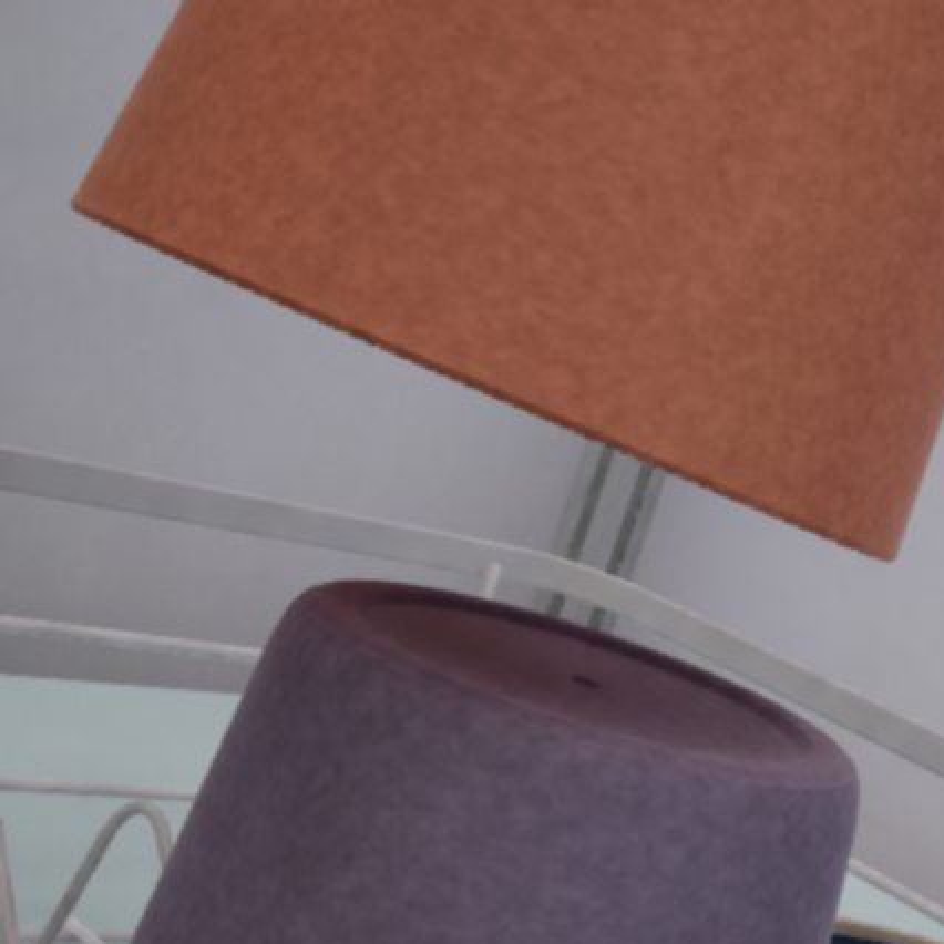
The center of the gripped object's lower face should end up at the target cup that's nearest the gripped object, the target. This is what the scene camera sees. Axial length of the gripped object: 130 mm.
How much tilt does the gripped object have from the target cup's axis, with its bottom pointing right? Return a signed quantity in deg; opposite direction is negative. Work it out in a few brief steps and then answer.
Bottom at (496, 392)
30 mm back along its center line: (615, 120)
If it were straight, that would be at (591, 108)
The difference has a component of 26.6 px right
At about 10.1 px/mm, that's 26.6 / 10.1 = 2.6 mm
Its upper end leans asin(2.6 / 30) = 5° that way, so its bottom points left
So: -5
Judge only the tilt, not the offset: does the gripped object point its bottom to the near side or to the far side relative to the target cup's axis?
near side
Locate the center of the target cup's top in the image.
(588, 671)
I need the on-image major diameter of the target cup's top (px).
584
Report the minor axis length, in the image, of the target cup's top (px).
105
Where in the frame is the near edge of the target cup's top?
(582, 733)
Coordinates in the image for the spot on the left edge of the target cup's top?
(303, 581)
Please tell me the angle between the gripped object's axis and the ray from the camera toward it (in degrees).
89
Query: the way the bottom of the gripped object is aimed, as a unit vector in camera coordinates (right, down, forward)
[-0.40, 0.92, -0.02]
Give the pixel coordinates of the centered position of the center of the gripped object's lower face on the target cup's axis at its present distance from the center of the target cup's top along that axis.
(663, 449)
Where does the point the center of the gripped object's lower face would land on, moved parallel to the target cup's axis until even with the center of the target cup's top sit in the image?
(421, 616)
